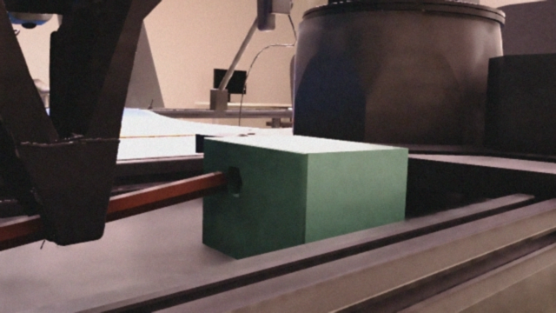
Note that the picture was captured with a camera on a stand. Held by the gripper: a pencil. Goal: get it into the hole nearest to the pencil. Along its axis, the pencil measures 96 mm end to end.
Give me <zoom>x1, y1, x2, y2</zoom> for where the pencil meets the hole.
<zoom>120, 70, 280, 230</zoom>
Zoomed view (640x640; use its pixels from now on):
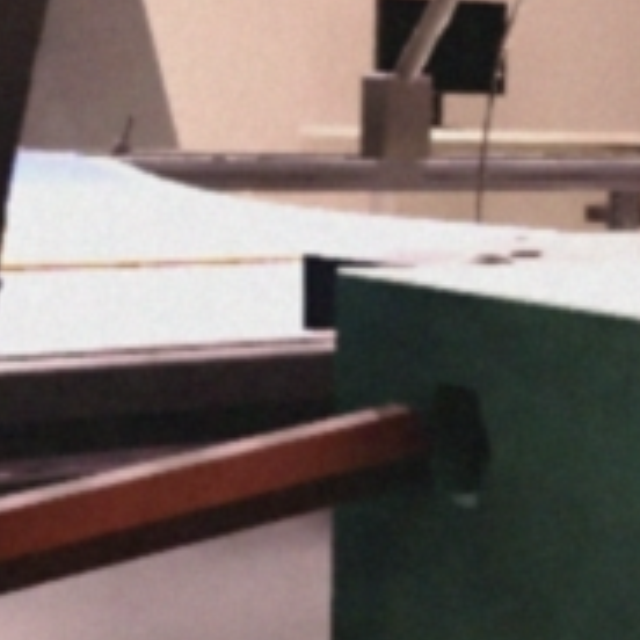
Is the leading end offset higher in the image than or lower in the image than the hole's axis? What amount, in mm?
Higher, 0.5 mm
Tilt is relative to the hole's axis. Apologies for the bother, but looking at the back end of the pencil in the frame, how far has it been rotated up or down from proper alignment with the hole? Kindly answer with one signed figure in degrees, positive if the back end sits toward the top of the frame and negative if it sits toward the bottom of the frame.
-8°
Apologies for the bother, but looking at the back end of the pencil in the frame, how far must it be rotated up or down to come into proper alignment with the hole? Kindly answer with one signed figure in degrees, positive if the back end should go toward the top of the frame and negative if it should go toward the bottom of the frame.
+8°
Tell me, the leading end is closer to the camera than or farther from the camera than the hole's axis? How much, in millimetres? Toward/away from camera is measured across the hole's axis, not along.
Farther, 4.3 mm
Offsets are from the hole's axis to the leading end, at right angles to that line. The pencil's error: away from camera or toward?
Away from the camera.
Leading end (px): (413, 441)
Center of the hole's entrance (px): (456, 444)
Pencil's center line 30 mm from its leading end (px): (68, 528)
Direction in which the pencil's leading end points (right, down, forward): [0.78, -0.18, 0.59]
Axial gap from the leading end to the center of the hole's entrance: 1.4 mm
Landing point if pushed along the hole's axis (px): (427, 440)
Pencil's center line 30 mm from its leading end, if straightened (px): (61, 469)
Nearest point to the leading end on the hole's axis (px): (441, 445)
